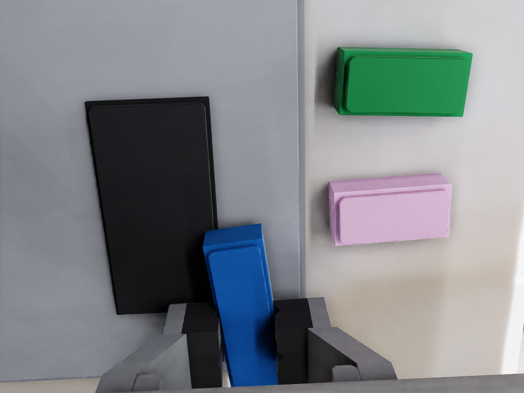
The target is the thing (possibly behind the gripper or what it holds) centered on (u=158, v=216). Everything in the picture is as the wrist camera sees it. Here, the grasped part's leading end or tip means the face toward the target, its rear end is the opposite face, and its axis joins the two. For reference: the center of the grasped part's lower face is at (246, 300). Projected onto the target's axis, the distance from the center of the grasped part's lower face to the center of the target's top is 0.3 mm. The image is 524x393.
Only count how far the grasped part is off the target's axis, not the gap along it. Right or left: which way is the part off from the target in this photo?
It's off to the right.

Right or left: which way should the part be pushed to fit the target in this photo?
It should be pushed to the left.

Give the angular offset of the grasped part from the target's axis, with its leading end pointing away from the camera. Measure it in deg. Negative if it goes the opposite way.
0

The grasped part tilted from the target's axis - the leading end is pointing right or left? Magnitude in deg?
0°

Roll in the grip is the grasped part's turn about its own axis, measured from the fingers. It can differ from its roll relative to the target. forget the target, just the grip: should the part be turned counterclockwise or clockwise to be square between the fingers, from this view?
clockwise

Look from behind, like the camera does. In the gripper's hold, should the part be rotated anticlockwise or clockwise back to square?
It should be rotated clockwise by 6 degrees.

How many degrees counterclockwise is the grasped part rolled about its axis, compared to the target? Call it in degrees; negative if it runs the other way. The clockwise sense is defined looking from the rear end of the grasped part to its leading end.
6

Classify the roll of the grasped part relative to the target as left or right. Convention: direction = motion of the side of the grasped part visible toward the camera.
Left

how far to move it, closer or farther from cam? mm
closer, 22.7 mm

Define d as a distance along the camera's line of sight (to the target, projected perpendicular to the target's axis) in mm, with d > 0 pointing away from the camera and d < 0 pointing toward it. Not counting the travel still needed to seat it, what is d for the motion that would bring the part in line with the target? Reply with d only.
-22.7

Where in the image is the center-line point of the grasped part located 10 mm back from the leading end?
(246, 320)

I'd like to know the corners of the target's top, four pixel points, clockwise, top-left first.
(86, 106), (205, 102), (220, 311), (117, 315)

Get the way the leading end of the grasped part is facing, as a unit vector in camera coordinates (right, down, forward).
[-0.02, -0.37, 0.93]

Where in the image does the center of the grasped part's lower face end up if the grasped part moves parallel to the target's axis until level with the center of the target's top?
(246, 300)

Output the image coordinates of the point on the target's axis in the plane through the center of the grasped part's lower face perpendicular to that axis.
(158, 217)
